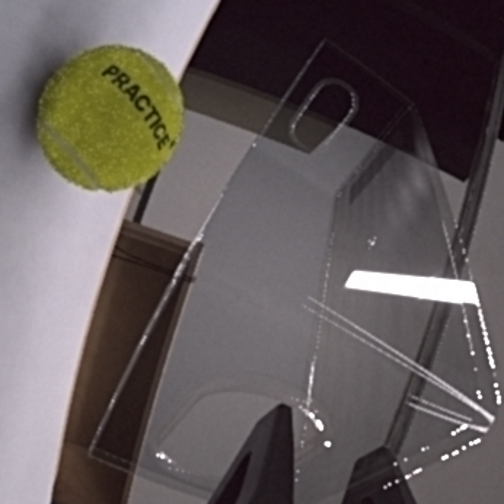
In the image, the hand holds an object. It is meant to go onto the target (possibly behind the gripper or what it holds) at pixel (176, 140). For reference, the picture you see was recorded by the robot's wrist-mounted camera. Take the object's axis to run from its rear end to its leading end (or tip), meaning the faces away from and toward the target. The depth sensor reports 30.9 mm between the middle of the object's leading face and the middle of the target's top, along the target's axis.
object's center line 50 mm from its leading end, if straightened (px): [344, 202]
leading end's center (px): [242, 162]
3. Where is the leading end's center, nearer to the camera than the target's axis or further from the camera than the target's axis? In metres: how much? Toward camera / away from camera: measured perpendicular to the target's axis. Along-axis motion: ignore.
Hard to tell from this view: probably between 0.007 m nearer and 0.011 m further. A closer look or another angle would help.
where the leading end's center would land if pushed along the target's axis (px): [176, 139]
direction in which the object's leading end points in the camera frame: [-0.84, -0.48, -0.26]
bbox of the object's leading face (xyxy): [84, 36, 325, 461]
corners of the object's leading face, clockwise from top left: [325, 36], [84, 461], [183, 257], [253, 145]
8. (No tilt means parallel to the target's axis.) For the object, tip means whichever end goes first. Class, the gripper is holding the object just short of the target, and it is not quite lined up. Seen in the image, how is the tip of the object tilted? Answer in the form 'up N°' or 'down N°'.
up 11°
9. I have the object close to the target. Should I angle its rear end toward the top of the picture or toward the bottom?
Top
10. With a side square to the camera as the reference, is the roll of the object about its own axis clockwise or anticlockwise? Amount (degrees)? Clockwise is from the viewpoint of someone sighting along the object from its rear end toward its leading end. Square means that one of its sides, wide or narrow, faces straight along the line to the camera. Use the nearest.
anticlockwise, 28 deg
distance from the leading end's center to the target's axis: 0.002 m
